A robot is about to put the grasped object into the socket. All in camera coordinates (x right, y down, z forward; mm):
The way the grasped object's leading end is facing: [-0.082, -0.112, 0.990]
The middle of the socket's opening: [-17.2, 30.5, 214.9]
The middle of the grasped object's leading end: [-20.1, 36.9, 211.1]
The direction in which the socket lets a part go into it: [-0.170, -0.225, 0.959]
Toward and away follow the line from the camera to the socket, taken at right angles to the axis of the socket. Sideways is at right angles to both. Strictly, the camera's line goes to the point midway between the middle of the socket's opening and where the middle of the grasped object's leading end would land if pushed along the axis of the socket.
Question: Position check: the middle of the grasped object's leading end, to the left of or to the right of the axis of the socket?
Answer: left
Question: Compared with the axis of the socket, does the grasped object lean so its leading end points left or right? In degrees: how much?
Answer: right, 4°
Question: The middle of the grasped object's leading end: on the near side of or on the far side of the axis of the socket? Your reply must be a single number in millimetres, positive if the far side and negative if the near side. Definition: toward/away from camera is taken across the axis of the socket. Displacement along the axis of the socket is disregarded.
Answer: 4.6
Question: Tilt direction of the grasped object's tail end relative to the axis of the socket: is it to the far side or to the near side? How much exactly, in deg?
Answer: near side, 8°
